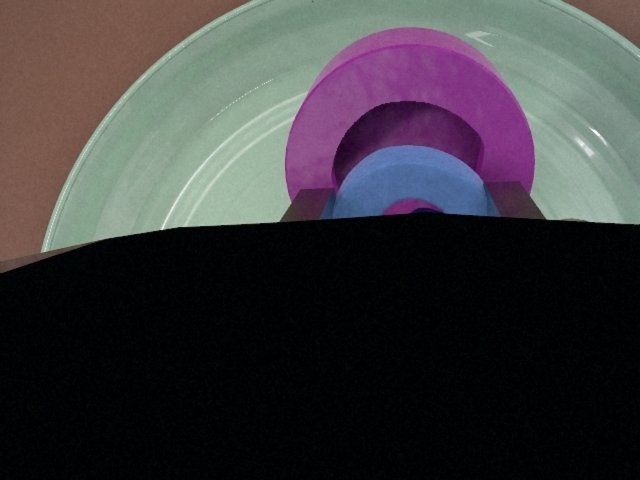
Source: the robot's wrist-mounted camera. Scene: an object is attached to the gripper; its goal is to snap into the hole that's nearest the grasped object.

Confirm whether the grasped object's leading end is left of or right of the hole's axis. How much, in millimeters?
0 mm
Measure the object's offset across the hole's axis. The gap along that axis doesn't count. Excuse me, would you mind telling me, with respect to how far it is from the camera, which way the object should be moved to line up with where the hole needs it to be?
Nearer the camera
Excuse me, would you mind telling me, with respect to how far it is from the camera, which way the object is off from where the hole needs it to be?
Too far from the camera
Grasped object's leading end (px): (409, 214)
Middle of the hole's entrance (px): (407, 171)
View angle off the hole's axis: 18°
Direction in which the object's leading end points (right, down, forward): [0.10, -0.39, 0.92]
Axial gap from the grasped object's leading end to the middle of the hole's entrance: 10 mm
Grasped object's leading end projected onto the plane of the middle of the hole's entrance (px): (408, 197)
